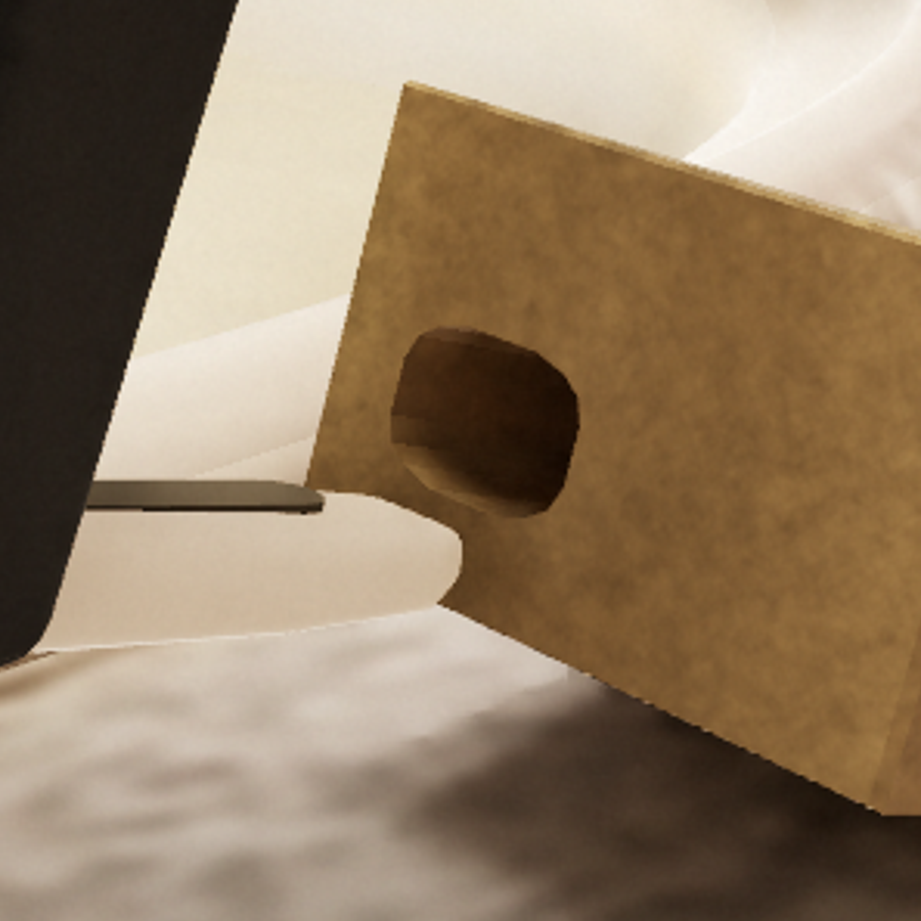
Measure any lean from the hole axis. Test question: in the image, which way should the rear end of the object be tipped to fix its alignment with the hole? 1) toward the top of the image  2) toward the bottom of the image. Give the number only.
1
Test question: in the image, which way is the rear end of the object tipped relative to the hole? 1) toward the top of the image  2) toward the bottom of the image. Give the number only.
2
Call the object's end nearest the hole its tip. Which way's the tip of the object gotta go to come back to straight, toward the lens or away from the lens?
Away
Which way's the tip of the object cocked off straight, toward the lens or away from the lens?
Toward
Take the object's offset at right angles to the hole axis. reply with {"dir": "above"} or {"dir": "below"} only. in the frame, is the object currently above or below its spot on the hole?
{"dir": "below"}
